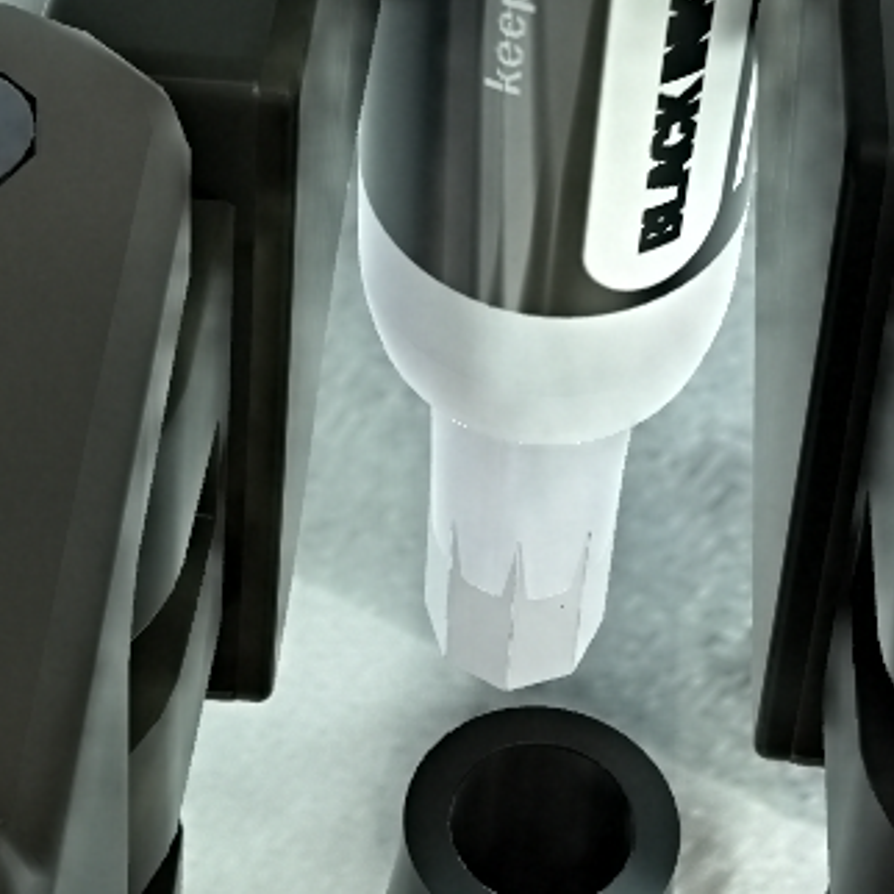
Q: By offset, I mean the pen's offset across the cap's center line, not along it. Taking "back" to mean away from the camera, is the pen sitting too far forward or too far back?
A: too far forward
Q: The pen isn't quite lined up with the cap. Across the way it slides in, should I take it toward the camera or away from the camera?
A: away
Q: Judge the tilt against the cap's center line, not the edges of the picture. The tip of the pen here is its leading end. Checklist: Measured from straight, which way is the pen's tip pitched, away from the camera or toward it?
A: The tip is pitched 9° away from the camera.
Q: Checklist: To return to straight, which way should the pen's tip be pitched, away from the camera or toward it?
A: The tip should be pitched 9° toward the camera.
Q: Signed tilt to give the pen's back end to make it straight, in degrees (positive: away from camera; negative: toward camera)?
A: +9°
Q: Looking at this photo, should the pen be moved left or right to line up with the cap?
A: It should be moved right.
